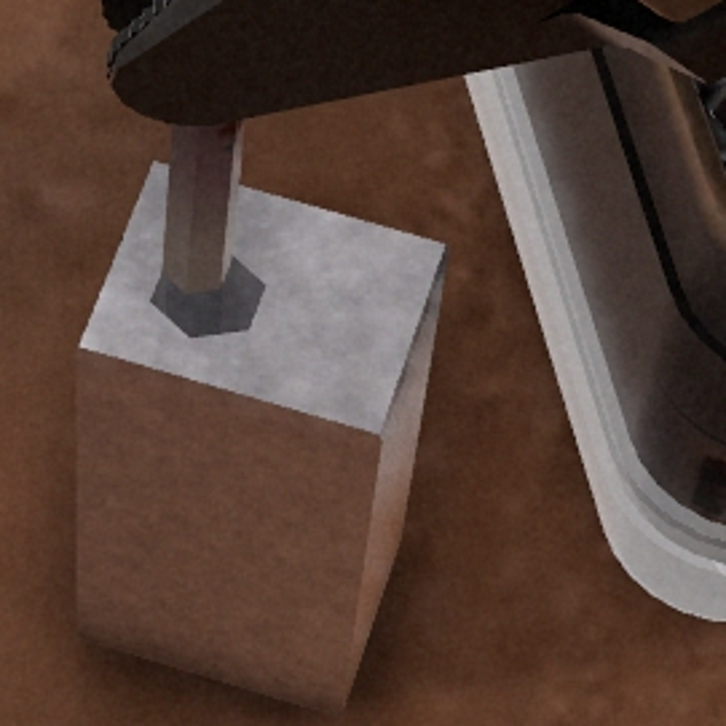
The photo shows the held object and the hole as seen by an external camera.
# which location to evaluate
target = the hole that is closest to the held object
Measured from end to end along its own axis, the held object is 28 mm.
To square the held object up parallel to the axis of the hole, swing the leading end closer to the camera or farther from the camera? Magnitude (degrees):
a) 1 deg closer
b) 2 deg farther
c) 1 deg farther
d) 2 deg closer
b
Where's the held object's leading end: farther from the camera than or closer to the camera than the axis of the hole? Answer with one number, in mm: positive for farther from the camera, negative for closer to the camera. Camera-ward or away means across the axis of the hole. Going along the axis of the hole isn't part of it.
-2.3
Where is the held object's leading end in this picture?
[196, 266]
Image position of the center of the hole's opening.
[208, 293]
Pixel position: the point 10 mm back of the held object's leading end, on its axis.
[204, 173]
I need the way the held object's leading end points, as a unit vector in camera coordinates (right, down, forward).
[-0.05, 0.52, 0.86]
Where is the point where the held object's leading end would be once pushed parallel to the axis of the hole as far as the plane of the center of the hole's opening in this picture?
[193, 322]
